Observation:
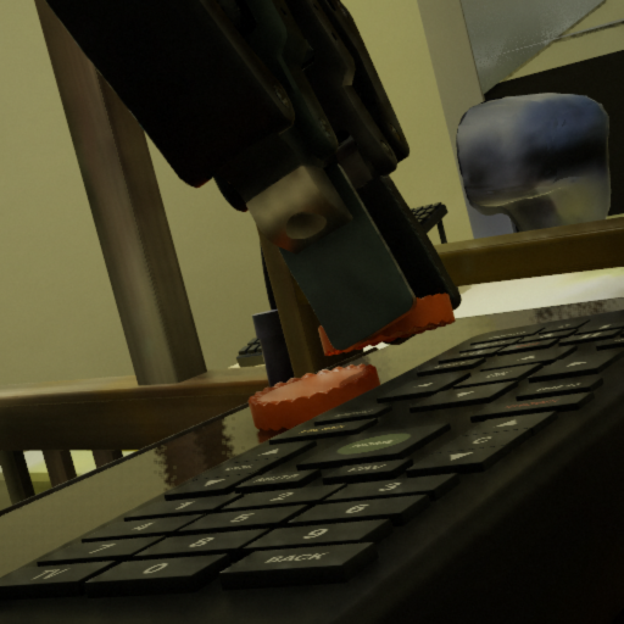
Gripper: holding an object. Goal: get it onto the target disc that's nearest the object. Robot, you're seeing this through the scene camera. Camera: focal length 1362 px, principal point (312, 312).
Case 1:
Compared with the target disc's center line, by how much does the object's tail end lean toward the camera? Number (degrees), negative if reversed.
-11

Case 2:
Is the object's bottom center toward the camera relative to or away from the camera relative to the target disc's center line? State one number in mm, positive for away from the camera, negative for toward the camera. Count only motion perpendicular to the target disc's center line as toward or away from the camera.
-5.6

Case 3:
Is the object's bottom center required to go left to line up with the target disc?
Yes

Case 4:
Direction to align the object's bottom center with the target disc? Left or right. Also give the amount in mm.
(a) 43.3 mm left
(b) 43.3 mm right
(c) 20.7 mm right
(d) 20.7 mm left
d

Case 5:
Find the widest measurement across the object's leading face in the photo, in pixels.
135 px

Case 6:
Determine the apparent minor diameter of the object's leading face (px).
6 px

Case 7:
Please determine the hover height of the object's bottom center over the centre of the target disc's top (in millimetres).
6.3 mm

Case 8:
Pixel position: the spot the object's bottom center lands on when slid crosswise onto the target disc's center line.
(305, 357)

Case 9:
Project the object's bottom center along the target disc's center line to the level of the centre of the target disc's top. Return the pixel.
(396, 364)

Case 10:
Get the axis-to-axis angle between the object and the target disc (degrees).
11°
